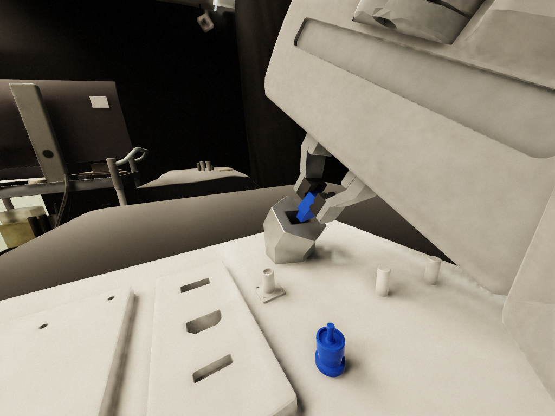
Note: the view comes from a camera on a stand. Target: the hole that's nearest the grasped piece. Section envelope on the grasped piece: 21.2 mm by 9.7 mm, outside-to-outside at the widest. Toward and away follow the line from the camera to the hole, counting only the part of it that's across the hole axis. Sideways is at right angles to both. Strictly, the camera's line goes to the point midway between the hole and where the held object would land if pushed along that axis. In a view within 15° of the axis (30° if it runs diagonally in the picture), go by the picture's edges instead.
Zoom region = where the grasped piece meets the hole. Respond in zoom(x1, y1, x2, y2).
zoom(270, 170, 370, 270)
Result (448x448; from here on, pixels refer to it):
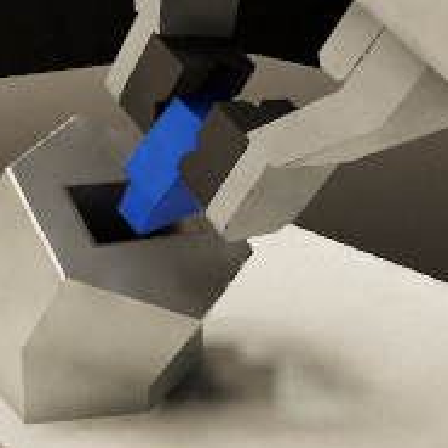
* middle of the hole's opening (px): (134, 209)
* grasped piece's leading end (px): (164, 208)
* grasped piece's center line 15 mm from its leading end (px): (192, 150)
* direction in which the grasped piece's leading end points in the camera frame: [-0.23, 0.70, 0.68]
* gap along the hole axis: 0.76 cm
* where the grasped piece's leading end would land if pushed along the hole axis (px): (147, 234)
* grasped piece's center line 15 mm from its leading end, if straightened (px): (203, 152)
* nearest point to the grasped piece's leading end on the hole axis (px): (151, 183)

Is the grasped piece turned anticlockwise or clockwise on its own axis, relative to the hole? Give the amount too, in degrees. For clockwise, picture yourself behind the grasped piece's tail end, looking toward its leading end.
anticlockwise, 10°

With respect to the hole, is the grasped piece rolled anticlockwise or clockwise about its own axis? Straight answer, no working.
anticlockwise

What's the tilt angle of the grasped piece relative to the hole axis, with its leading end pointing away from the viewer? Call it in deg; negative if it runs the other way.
4

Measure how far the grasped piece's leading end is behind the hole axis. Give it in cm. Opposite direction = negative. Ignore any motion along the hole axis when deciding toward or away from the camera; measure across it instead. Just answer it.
-0.41

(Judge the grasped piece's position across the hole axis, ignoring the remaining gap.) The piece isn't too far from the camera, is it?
No, it isn't.

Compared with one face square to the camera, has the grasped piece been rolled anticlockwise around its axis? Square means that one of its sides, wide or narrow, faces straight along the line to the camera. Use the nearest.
no

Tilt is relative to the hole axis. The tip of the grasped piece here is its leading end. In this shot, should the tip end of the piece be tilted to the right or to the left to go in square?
It should be tilted to the left.

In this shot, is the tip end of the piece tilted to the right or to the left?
It's tilted to the right.
